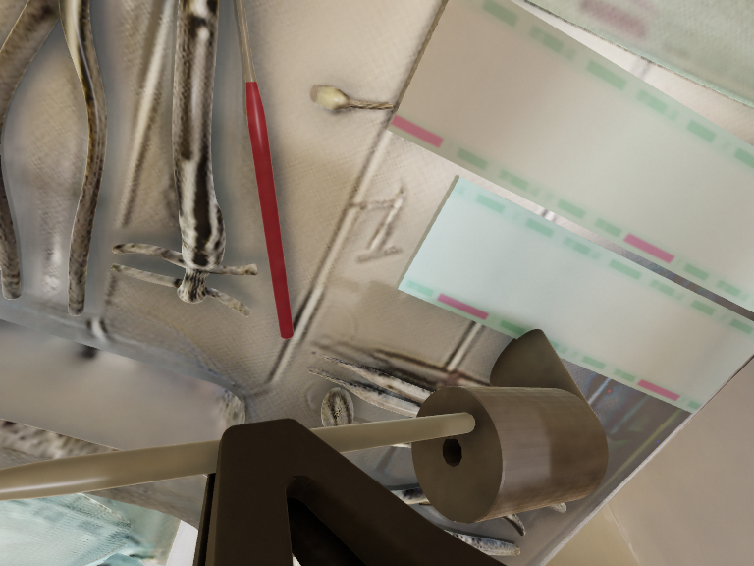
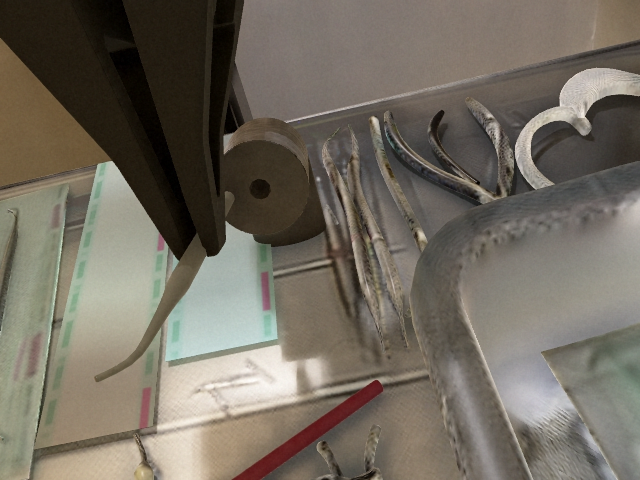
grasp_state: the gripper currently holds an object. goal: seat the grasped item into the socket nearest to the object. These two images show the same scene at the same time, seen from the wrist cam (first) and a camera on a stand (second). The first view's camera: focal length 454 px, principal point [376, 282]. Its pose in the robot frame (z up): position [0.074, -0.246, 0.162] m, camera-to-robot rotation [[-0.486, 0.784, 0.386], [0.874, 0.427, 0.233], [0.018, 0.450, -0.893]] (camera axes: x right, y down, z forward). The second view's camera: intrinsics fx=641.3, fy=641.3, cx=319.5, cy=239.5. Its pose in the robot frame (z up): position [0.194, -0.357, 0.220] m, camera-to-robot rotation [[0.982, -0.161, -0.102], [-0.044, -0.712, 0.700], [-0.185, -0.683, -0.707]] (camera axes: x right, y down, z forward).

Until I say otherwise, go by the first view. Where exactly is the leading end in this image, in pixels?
[468, 422]
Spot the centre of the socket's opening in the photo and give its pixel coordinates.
[451, 451]
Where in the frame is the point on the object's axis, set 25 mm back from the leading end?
[398, 431]
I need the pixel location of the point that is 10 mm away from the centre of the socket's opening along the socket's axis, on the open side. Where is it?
[425, 454]
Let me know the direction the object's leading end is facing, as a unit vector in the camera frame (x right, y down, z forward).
[0.79, 0.10, 0.61]
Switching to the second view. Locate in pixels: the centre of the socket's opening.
[260, 189]
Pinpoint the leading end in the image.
[227, 197]
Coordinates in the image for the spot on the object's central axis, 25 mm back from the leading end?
[218, 214]
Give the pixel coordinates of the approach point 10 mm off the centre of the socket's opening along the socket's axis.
[258, 196]
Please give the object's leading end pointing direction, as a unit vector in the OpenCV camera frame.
[-0.02, -0.28, 0.96]
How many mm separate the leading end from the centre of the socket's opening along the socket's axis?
2 mm
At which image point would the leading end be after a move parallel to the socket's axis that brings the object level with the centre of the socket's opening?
[228, 196]
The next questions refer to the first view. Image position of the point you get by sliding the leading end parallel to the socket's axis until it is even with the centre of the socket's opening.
[473, 422]
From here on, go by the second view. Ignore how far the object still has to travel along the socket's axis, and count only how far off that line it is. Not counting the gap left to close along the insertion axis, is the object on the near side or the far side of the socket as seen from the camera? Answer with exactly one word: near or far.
far
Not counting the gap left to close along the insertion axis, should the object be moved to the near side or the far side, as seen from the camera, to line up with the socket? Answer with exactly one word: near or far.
near
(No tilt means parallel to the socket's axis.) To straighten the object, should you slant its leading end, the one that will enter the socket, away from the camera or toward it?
toward
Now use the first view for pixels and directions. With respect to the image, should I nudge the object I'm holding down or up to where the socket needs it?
down
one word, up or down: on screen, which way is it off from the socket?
up
